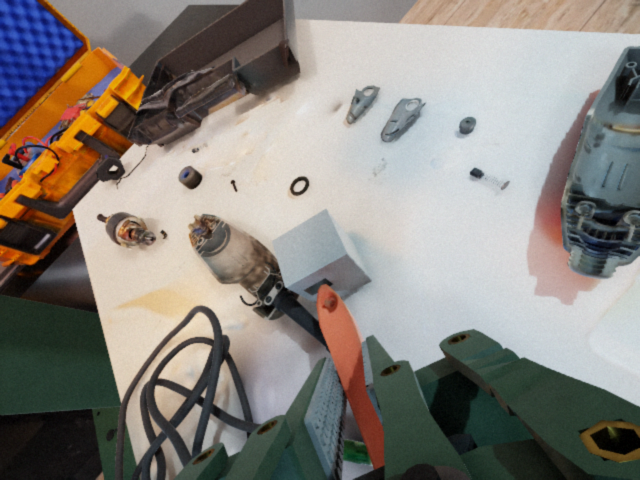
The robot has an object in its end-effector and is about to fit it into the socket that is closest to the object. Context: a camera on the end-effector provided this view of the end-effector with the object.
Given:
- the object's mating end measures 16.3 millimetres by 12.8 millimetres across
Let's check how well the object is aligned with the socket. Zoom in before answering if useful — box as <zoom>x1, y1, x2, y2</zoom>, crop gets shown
<zoom>280, 260, 400, 380</zoom>
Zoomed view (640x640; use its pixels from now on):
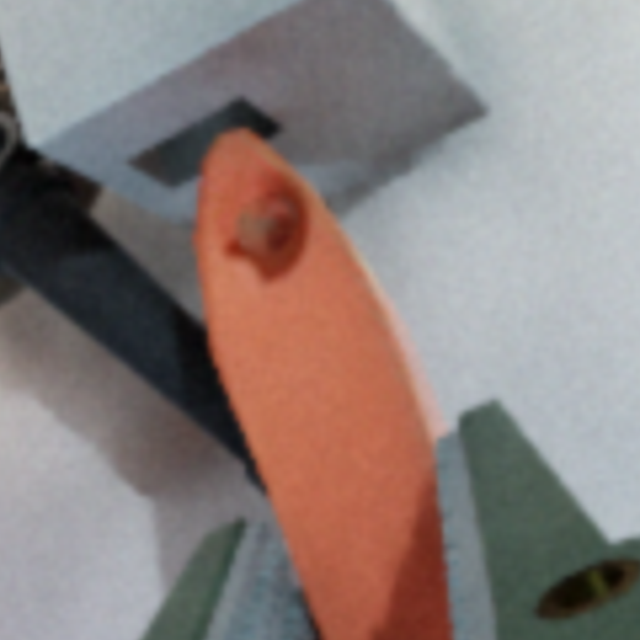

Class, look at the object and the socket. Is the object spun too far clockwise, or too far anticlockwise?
clockwise

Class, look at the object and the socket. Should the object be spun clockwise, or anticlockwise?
anticlockwise

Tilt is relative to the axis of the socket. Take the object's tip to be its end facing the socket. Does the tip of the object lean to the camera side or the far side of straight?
It leans to the far side, by 13°.

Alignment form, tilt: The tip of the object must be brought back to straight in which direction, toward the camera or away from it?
The tip must be brought back 13° toward the camera.

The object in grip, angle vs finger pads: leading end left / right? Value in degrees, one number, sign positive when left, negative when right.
-2

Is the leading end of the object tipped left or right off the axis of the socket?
Right

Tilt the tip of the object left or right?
Left
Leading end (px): (244, 156)
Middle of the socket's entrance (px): (205, 145)
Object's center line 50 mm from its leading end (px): (366, 533)
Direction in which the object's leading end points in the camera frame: [-0.23, -0.64, 0.73]
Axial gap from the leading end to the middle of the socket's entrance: 3.4 mm
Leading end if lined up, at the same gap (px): (214, 168)
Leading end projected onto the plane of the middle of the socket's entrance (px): (235, 133)
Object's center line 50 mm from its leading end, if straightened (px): (397, 556)
